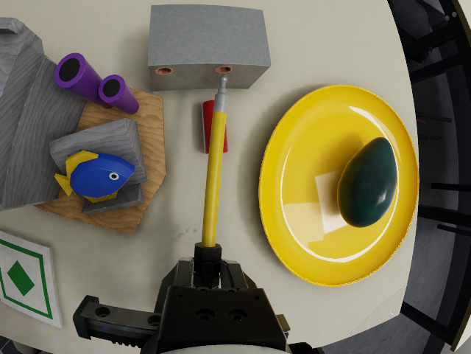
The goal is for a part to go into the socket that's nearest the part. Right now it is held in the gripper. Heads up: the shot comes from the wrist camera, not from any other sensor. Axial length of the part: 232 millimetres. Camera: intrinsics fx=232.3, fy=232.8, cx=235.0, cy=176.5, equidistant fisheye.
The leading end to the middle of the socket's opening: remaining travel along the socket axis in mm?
3.5 mm
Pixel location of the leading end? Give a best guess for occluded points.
(223, 73)
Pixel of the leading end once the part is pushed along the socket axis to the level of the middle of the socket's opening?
(223, 69)
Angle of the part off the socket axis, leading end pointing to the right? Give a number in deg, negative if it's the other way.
9.6
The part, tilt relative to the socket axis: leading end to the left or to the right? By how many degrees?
right, 9.6°
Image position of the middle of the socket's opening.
(223, 69)
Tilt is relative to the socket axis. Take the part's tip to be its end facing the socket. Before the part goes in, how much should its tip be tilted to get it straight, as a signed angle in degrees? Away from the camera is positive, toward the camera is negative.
-4.2°
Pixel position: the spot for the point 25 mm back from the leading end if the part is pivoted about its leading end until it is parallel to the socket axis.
(226, 107)
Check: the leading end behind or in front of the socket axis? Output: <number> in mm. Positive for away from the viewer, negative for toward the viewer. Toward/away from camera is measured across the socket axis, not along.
-0.3
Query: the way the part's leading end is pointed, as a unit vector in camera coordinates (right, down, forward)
[0.09, -1.00, 0.03]
